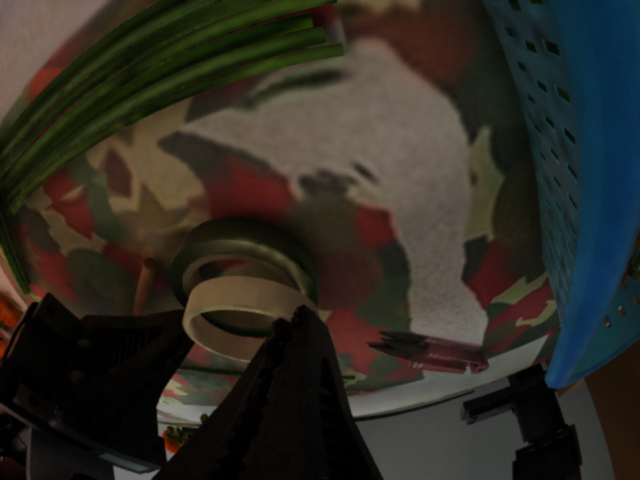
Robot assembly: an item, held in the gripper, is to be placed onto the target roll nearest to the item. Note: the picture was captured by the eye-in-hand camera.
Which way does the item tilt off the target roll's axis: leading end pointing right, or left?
left
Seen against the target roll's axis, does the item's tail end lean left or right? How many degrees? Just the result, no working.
right, 2°
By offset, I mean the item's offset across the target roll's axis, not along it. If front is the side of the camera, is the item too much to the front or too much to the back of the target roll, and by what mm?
Too much to the front, 3.6 mm.
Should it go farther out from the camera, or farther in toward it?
Farther out from the camera, 3.6 mm.
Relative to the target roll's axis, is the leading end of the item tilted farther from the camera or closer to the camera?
closer
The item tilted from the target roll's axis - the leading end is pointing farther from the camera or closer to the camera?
closer
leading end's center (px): [253, 315]
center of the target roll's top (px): [241, 299]
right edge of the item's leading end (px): [316, 325]
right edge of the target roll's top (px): [316, 314]
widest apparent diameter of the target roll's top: 154 px
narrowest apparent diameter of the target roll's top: 94 px
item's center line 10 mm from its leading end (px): [250, 339]
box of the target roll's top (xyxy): [167, 239, 319, 338]
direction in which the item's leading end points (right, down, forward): [0.00, -0.72, 0.70]
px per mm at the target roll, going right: 2.5
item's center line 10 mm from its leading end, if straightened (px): [249, 338]
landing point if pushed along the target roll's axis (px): [256, 296]
